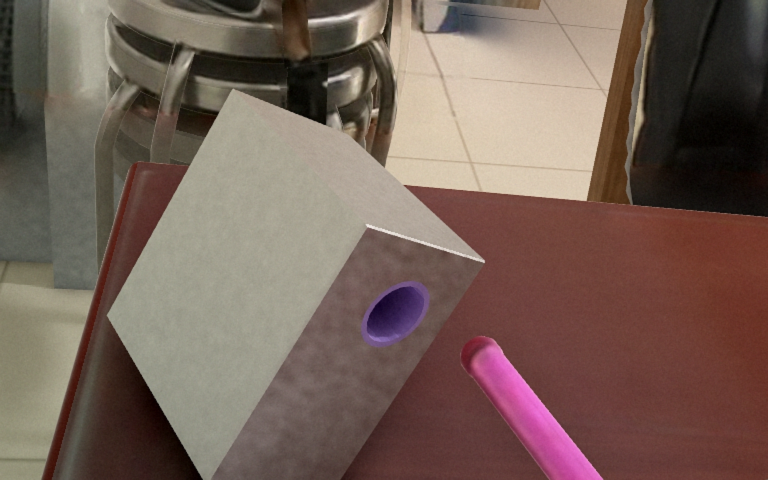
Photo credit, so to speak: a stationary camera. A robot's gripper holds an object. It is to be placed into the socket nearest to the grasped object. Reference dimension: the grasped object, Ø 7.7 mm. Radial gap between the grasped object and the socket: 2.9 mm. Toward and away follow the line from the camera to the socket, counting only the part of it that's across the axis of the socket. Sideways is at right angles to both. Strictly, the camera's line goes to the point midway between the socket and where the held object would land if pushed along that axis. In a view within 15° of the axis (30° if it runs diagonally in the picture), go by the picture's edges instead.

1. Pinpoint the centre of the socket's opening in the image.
[395, 314]

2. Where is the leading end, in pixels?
[473, 347]

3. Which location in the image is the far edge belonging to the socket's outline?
[410, 329]

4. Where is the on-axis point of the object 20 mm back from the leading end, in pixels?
[534, 425]

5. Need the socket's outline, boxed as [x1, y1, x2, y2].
[366, 286, 424, 342]

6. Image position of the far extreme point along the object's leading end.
[480, 355]

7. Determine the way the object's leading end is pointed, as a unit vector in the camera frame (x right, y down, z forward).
[-0.47, -0.62, 0.63]

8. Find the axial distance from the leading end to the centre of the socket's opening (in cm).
1.6

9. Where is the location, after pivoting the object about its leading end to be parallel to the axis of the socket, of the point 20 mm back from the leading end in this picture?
[541, 417]

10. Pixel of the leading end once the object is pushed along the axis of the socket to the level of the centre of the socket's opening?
[425, 297]

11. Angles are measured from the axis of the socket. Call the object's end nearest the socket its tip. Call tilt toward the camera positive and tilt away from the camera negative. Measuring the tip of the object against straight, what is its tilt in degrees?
+2°

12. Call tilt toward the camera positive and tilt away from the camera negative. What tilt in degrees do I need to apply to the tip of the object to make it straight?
-2°

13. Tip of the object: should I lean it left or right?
Left.

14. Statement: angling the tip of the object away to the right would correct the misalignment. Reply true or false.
false

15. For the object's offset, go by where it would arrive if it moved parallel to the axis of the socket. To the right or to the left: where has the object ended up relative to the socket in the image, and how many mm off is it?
To the right, 7 mm

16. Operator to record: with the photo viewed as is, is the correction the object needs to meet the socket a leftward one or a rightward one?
Leftward
